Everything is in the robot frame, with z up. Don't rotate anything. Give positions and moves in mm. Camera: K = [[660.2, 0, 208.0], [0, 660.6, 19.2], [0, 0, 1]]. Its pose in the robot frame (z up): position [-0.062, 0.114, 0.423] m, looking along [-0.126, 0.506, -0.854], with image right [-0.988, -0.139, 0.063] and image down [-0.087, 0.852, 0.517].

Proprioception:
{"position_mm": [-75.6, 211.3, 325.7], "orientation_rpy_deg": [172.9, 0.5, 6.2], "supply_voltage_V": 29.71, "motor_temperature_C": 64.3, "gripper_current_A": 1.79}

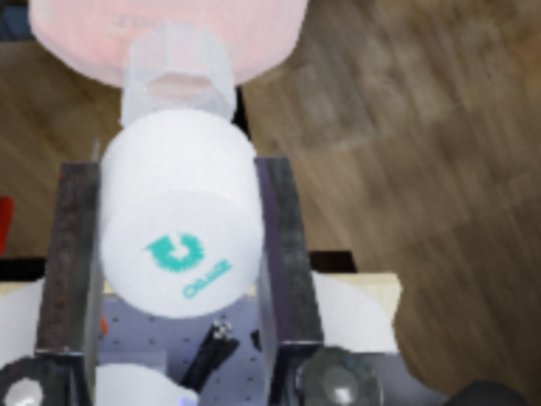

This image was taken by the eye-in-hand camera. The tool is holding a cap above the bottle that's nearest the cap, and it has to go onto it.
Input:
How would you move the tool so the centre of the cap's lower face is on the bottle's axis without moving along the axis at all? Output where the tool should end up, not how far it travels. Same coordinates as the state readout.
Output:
[-75.9, 211.2, 325.7]
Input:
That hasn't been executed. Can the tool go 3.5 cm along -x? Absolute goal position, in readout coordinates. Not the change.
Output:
[-110.6, 211.3, 325.7]
